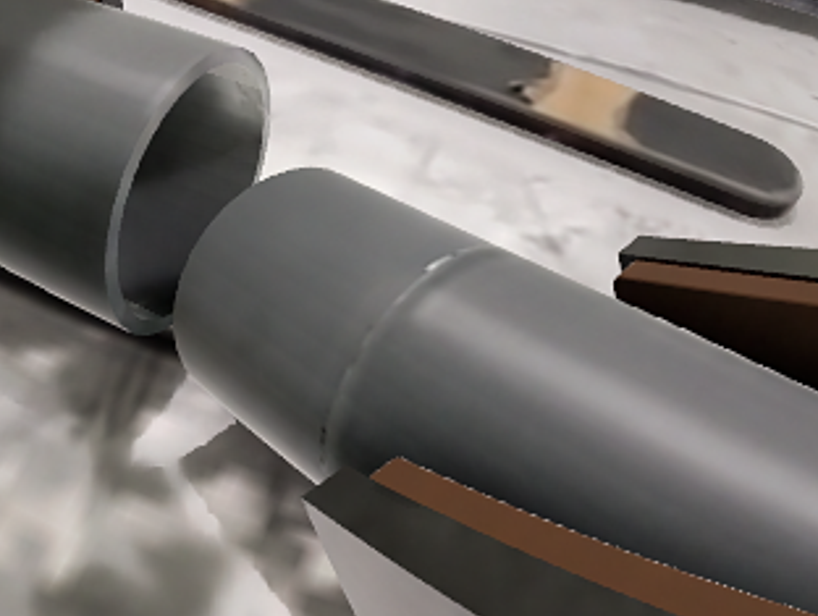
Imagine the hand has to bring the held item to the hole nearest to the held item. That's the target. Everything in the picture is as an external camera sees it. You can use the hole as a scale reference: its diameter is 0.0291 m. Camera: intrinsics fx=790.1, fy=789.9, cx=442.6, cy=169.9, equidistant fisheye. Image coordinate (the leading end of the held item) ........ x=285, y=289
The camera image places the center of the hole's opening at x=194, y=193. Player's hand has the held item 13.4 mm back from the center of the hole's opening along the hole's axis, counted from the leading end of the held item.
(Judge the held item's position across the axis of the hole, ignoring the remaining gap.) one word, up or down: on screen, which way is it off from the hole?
down

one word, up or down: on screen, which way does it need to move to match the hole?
up

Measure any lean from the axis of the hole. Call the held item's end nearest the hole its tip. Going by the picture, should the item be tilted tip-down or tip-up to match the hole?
tip-down

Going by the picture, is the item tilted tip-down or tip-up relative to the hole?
tip-up

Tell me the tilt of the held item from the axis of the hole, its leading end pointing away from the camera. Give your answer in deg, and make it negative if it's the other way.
28.0

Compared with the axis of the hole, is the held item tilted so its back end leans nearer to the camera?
yes

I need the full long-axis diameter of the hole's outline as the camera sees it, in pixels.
271 px

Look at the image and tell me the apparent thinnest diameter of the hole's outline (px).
114 px

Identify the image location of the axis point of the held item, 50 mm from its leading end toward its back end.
x=719, y=563

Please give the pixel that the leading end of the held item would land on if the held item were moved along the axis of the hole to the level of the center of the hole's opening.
x=177, y=242

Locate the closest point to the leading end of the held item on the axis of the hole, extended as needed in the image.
x=303, y=238
